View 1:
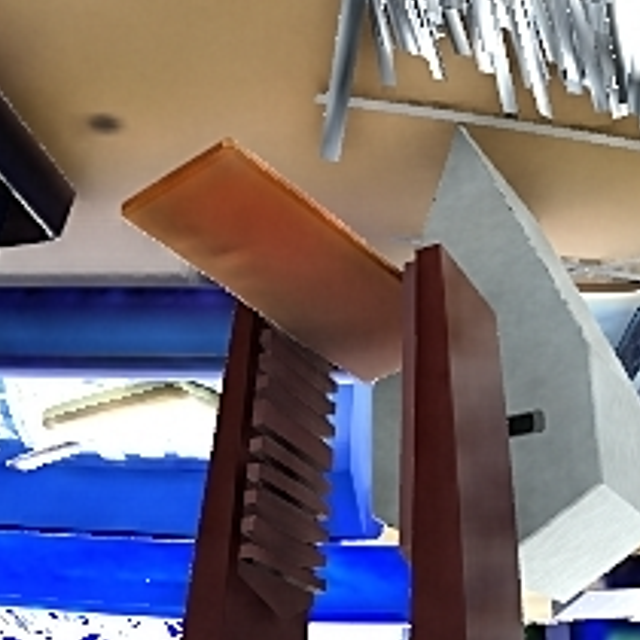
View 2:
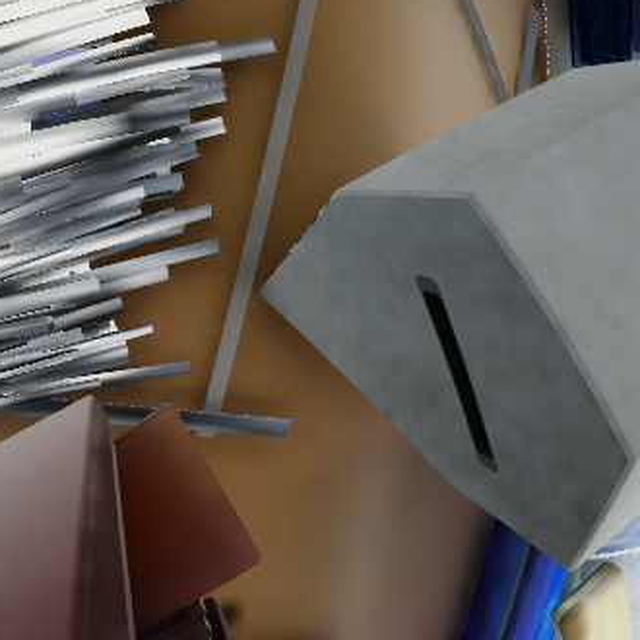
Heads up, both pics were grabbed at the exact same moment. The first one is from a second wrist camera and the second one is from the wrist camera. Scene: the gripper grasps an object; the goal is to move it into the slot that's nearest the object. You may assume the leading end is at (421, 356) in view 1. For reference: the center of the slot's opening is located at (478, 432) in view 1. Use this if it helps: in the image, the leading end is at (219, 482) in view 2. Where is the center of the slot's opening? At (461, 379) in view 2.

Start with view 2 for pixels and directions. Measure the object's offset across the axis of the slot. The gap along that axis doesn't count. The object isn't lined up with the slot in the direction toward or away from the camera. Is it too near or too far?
Too far

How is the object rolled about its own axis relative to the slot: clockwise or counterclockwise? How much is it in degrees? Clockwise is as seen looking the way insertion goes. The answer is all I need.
10° counterclockwise
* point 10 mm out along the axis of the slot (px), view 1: (457, 418)
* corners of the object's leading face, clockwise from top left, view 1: (364, 374), (478, 325), (481, 337), (366, 386)
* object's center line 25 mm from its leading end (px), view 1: (345, 301)
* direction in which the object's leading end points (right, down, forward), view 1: [0.56, 0.35, 0.75]
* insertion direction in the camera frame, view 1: [0.55, 0.36, 0.75]
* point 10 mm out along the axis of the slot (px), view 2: (398, 421)
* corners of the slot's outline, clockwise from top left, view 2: (421, 289), (439, 294), (494, 461), (476, 451)
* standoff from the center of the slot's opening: 32 mm
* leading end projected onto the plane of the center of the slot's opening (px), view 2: (435, 347)
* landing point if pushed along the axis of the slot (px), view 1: (493, 411)

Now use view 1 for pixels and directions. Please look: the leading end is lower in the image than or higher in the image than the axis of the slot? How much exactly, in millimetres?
4 mm higher

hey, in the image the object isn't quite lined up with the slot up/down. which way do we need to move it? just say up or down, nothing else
down
